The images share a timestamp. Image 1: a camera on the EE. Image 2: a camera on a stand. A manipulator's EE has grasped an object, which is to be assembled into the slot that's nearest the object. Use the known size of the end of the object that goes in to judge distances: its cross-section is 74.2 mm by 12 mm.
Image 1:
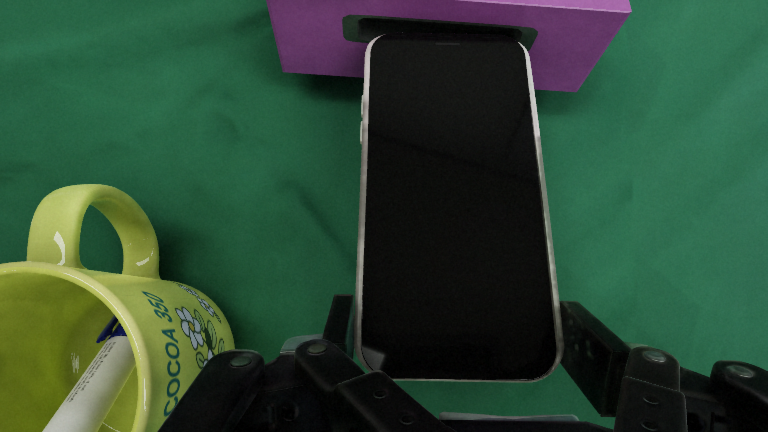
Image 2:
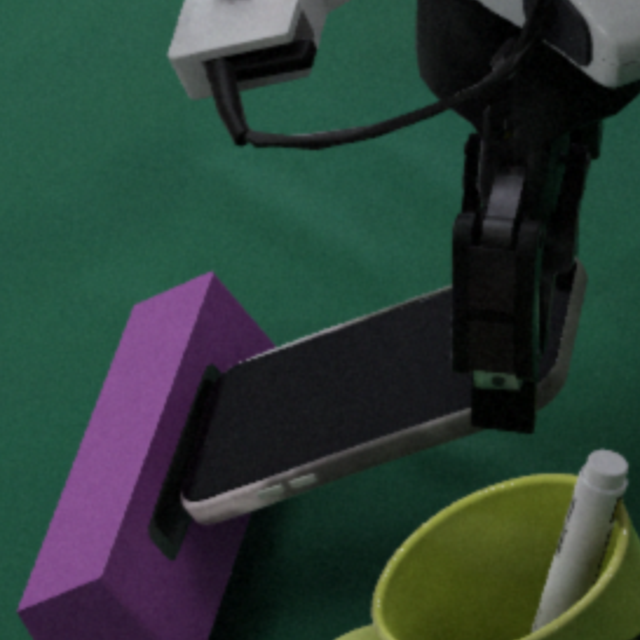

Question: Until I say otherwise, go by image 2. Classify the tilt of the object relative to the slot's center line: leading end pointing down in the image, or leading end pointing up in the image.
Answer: up
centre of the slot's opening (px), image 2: x=192, y=461
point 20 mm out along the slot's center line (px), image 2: x=237, y=442
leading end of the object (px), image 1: x=445, y=39
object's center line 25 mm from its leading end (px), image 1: x=446, y=84
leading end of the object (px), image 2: x=200, y=451
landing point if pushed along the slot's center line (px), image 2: x=193, y=454
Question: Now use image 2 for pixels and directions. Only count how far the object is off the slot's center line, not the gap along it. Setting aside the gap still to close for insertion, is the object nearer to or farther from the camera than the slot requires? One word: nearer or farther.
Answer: farther
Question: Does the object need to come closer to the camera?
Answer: Yes.
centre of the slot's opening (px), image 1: x=438, y=35
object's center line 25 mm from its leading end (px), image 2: x=261, y=430
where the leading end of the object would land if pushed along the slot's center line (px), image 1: x=445, y=35
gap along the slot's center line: 3.0 mm
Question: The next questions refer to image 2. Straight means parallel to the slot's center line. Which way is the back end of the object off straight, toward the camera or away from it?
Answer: Away from the camera, by 4°.
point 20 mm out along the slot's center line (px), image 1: x=439, y=68
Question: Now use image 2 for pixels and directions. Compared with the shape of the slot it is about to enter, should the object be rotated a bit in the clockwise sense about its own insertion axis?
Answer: Yes
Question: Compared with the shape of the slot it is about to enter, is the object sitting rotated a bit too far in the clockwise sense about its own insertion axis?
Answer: No
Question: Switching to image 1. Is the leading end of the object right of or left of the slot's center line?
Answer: right
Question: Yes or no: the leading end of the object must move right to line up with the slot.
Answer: no
